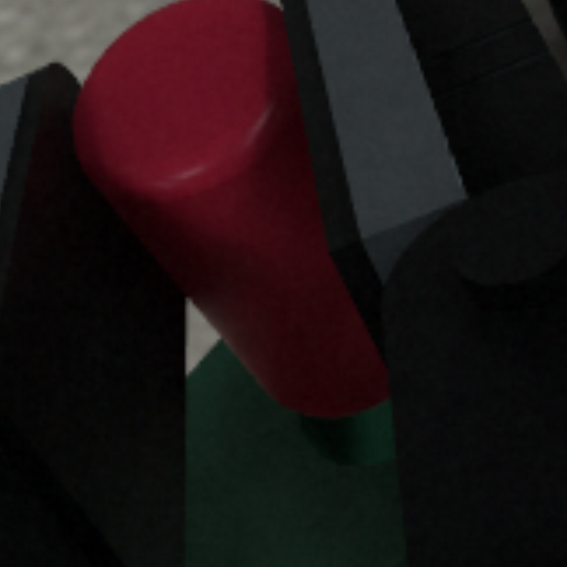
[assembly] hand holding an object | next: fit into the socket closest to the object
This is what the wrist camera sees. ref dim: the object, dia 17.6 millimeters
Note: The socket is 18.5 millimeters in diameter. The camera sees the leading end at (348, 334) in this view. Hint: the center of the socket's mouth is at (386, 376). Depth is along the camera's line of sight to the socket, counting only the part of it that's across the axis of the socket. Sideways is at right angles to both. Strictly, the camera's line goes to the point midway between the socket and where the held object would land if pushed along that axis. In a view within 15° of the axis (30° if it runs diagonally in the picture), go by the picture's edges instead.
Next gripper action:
Tilt the object's tail end 5 degrees left and 14 degrees away from the camera, pivoting on its leading end. Shift the object 2 mm toward the camera. Then push it straight in.
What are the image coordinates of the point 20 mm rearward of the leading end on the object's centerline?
(261, 205)
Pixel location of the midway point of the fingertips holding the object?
(227, 171)
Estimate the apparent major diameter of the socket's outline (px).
206
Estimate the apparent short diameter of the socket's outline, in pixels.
139
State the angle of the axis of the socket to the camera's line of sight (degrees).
48
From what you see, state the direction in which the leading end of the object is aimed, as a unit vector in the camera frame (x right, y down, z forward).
[0.38, 0.51, 0.78]
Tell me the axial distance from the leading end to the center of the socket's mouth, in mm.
5
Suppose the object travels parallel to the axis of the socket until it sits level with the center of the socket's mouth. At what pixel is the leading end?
(377, 367)
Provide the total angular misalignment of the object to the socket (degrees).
15
